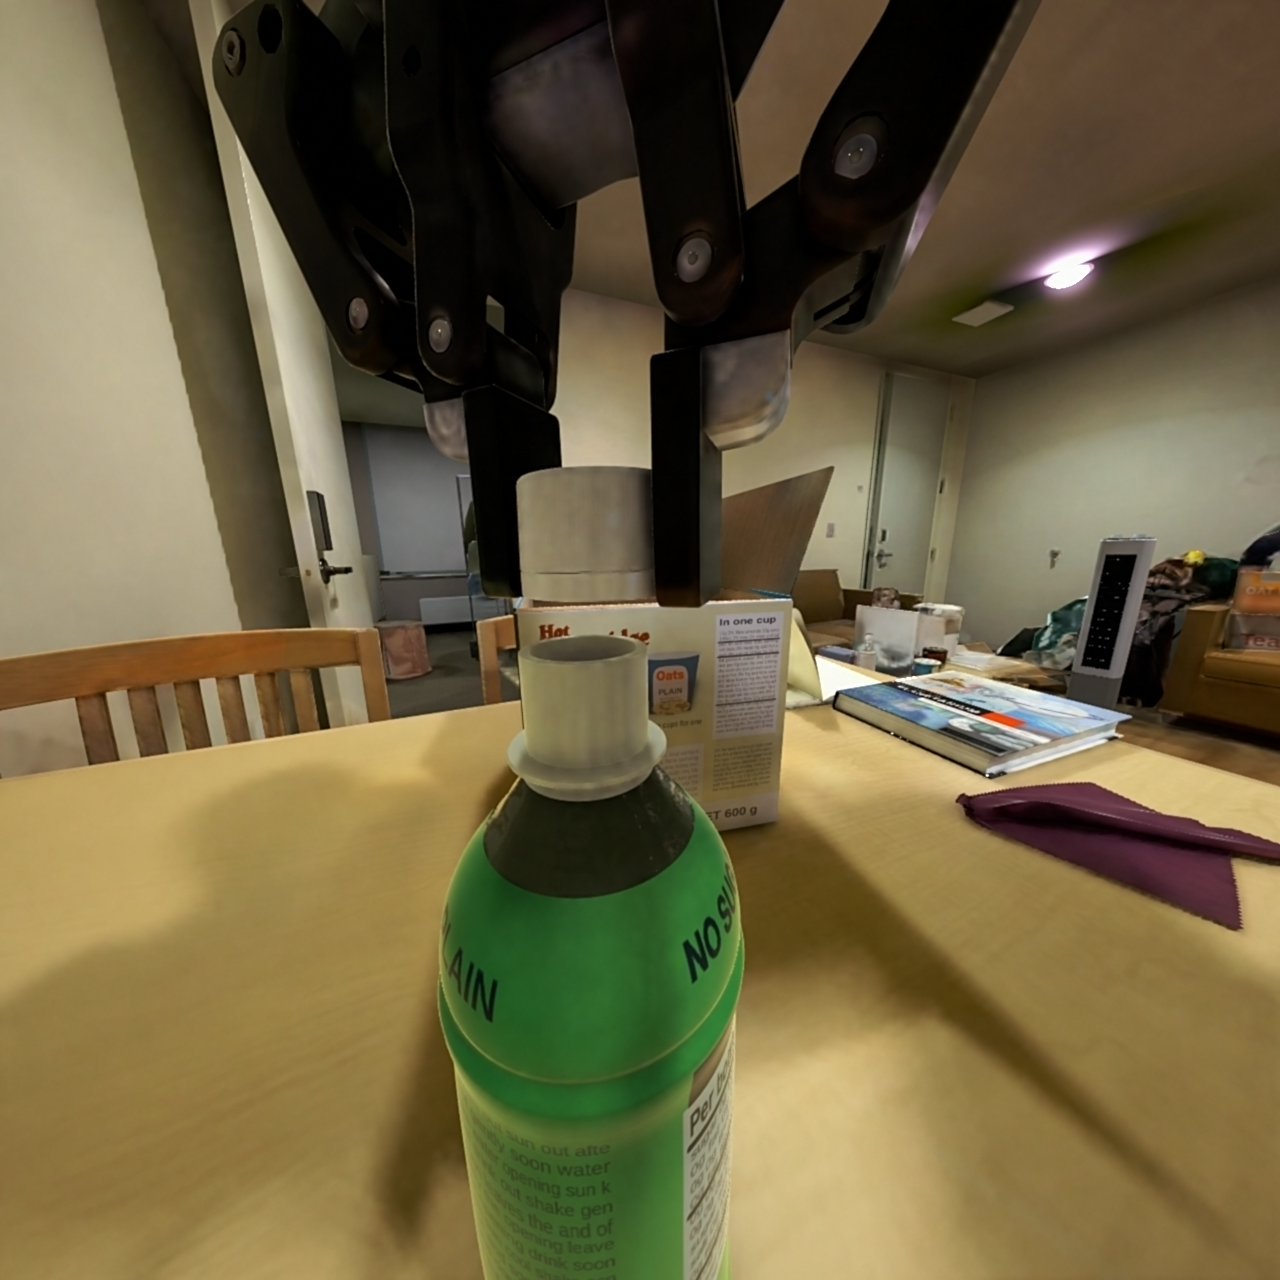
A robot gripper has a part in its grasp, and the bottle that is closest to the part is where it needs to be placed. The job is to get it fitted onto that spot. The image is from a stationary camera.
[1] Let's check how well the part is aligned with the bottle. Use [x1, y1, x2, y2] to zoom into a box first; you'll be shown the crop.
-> [470, 440, 770, 740]
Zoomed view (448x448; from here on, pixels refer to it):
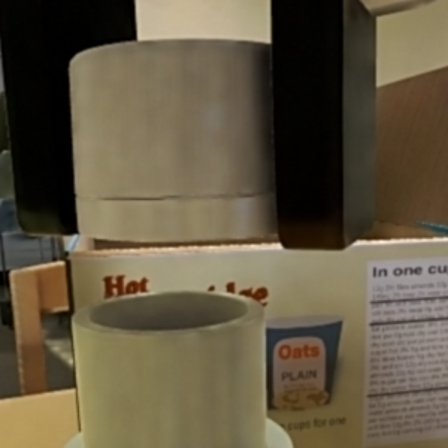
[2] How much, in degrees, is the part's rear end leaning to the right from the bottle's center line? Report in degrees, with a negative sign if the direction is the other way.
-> -0.4
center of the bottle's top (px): (169, 309)
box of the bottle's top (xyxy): [71, 289, 265, 335]
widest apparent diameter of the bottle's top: 194 px
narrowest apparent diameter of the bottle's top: 44 px
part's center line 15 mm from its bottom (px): (193, 108)
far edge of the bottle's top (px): (171, 290)
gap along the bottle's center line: 10.6 mm
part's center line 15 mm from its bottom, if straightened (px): (194, 108)
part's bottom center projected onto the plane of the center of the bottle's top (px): (202, 305)
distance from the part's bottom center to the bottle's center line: 4.6 mm
